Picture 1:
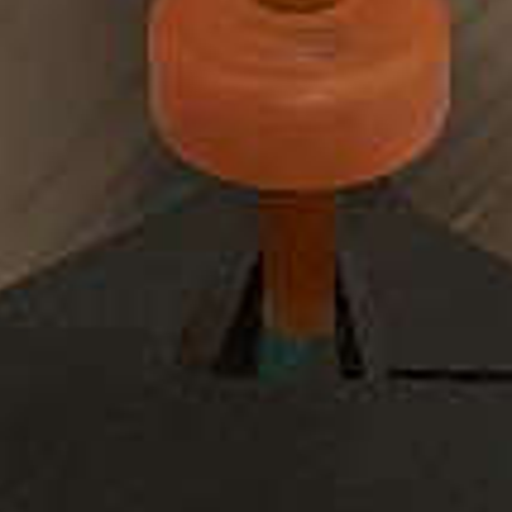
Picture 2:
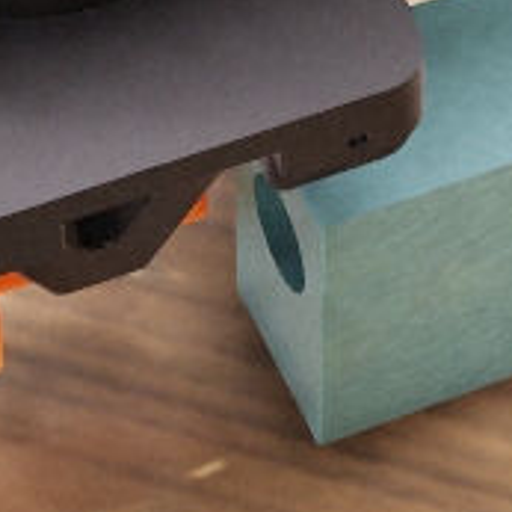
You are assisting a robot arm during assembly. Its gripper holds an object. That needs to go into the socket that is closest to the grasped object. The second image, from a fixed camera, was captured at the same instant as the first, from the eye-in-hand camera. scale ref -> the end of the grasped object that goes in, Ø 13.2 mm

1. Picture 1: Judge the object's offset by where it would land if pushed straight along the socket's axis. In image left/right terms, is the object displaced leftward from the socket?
No

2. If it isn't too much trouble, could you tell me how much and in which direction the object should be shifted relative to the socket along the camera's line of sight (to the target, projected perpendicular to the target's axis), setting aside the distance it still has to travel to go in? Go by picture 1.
6.4 mm away from the camera

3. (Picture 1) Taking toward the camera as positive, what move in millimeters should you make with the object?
-6.4 mm

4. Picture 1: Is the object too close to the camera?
Yes.

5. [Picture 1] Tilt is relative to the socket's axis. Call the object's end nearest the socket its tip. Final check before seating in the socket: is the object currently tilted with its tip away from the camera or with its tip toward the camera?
It is tilted with its tip 2° away from the camera.

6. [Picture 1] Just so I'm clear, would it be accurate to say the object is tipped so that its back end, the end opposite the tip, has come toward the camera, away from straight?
Yes
